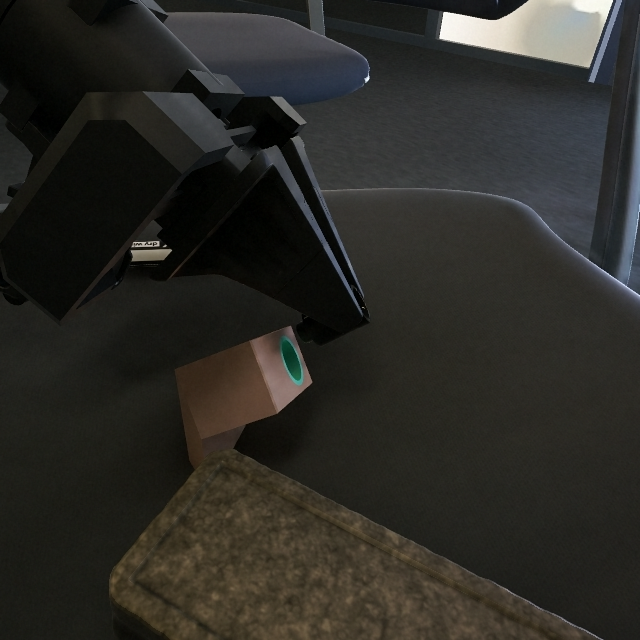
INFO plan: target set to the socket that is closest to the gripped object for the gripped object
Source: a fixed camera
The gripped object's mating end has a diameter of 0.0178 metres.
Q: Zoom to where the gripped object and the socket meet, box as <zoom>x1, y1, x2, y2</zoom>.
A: <zoom>240, 270, 380, 410</zoom>
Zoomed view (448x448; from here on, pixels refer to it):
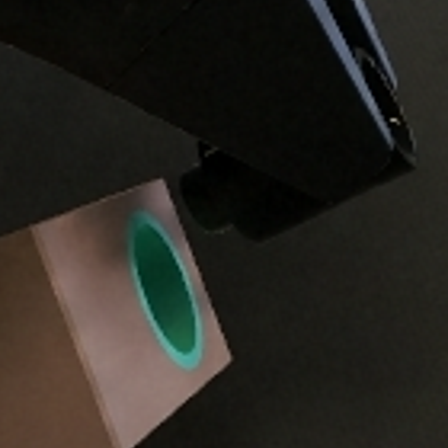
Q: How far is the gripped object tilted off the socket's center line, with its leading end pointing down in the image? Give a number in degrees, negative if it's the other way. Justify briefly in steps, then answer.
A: Leading end at [196, 204]
20 mm back along its center line: [325, 138]
If it were straight, that would be at [332, 153]
The difference has a component of 16.0 px up in the image
At about 7.57 px/mm, that's 16.0 / 7.57 = 2.1 mm
Its tail end leans asin(2.1 / 20) = 6° that way, so its leading end points down in the image
=> 6
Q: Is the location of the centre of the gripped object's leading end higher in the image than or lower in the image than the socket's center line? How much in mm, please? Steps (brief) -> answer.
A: Leading end at [196, 204], socket at [165, 288]
Gap along the axis ≈ 6.7 mm
Pushed straight in, it lands at [151, 221]
Its miss has a component of 68.3 px up in the image
Scale that way ≈ 7.44 px/mm
Offset = 68.3 / 7.44 = 9.2 mm
=> 9.2 mm higher
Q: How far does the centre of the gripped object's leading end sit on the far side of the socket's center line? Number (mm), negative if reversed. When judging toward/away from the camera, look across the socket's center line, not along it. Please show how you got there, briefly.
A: Leading end at [196, 204], socket at [165, 288]
Gap along the axis ≈ 6.7 mm
Pushed straight in, it lands at [151, 221]
Its miss has a component of 9.9 px away from the camera
Scale that way ≈ 2.29 px/mm
Offset = 9.9 / 2.29 = 4.3 mm
=> 4.3
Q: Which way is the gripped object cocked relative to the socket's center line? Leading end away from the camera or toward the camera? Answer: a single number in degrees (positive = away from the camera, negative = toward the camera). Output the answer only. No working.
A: 1
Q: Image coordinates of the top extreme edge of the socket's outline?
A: [141, 223]
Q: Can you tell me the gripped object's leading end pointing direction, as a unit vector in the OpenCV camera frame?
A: [-0.86, 0.44, 0.26]
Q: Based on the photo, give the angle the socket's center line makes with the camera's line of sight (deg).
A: 72
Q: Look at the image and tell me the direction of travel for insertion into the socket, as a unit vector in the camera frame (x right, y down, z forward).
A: [-0.91, 0.34, 0.24]
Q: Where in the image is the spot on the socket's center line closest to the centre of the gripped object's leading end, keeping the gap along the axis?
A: [211, 272]
